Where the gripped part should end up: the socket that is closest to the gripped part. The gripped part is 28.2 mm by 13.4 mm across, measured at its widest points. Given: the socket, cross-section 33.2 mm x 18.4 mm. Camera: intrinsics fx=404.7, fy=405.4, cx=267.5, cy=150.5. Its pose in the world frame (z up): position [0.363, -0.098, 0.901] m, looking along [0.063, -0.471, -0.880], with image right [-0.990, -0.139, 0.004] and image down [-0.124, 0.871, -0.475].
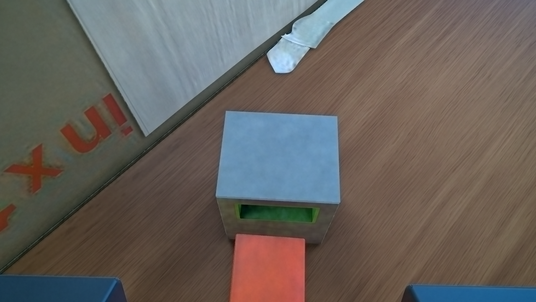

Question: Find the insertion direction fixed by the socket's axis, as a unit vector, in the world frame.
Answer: [0.09, -1.00, 0.00]
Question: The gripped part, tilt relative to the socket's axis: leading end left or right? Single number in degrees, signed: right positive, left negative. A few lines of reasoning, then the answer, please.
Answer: Leading end at (269, 240)
20 mm back along its center line: (266, 290)
If it were straight, that would be at (266, 290)
The difference has a component of 0.1 px right
At about 2.53 px/mm, that's 0.1 / 2.53 = 0.0 mm
Its tail end leans asin(0.0 / 20) = 0° that way
Answer: 0
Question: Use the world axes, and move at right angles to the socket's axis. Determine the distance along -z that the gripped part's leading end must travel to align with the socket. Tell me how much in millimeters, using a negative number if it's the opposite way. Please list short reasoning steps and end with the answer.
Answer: Move right ≈ 2.5 mm, along [-1.00, -0.09, 0.00]
Move to the far side ≈ 3.0 mm, along [0.00, 0.00, -1.00]
z: 2.5 × 0.0 + 3.0 × -1.0 = -3.0 mm
Answer: 3.0
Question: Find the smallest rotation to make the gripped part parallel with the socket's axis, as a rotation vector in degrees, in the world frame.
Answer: [-1, 0, 0]
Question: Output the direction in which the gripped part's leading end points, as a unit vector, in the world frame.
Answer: [0.09, -1.00, -0.02]
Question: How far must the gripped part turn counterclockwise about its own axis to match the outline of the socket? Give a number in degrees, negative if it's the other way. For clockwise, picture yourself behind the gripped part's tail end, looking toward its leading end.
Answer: 4
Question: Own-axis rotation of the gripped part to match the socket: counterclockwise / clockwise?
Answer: Counterclockwise
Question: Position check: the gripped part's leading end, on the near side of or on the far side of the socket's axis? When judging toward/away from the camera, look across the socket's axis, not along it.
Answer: Near side
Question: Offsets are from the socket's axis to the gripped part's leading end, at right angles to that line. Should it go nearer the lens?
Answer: No
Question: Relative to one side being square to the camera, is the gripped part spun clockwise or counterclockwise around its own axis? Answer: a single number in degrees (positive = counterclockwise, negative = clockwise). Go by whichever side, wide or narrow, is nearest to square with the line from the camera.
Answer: -4
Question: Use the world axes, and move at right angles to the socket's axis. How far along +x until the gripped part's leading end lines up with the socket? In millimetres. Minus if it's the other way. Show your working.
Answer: Move right ≈ 2.5 mm, along [-1.00, -0.09, 0.00]
Move to the far side ≈ 3.0 mm, along [0.00, 0.00, -1.00]
x: 2.5 × -1.0 + 3.0 × 0.0 = -2.5 mm
Answer: -2.5
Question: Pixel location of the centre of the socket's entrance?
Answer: (276, 213)
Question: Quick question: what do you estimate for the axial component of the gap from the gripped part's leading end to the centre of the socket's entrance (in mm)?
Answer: 13.1
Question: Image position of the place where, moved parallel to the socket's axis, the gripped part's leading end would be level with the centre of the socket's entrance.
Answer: (270, 210)
